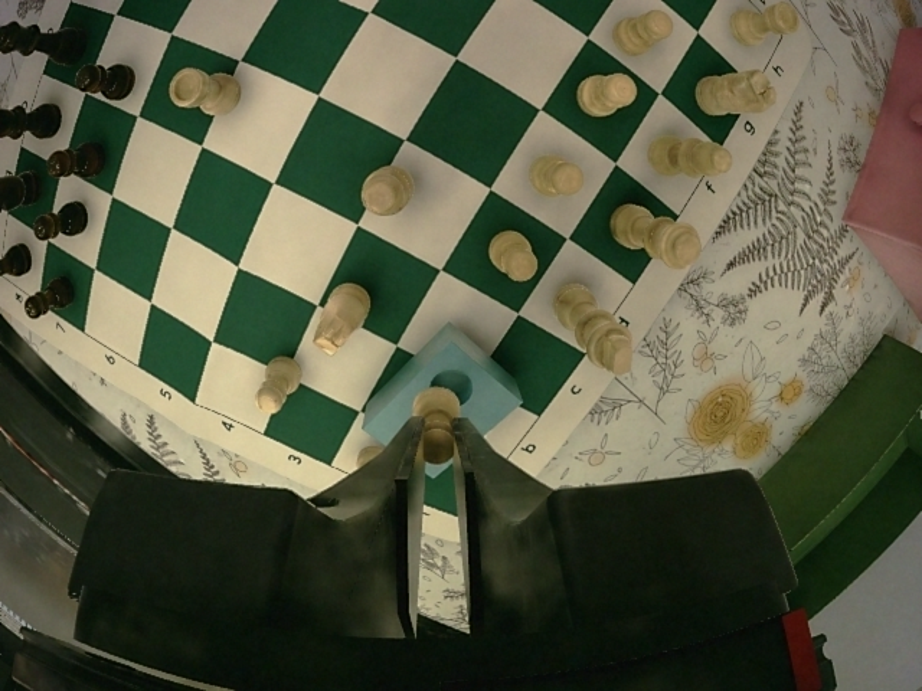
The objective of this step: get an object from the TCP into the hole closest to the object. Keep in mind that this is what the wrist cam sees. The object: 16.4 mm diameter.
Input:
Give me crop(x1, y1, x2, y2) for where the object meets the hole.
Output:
crop(360, 330, 530, 500)
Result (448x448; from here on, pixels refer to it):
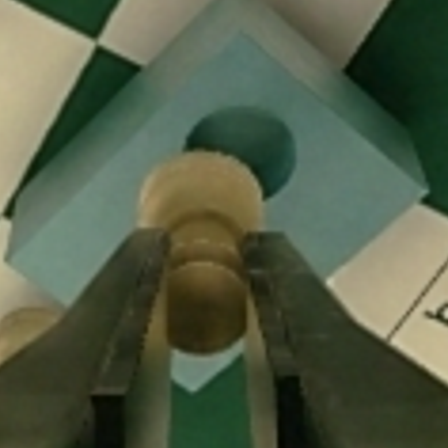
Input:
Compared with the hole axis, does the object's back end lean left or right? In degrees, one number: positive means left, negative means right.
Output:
1
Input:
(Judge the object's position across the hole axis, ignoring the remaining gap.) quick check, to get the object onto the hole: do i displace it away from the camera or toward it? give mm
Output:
away from the camera, 3.5 mm
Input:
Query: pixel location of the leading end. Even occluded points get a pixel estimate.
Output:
(200, 204)
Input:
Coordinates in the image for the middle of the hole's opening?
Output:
(239, 157)
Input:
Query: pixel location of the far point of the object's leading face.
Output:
(205, 255)
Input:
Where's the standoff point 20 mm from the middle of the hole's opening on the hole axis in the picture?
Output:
(247, 231)
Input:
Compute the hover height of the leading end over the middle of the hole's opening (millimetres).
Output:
17.7 mm
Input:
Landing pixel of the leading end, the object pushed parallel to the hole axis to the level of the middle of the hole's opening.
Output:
(198, 139)
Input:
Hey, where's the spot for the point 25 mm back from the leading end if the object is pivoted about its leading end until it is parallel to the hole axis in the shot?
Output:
(205, 318)
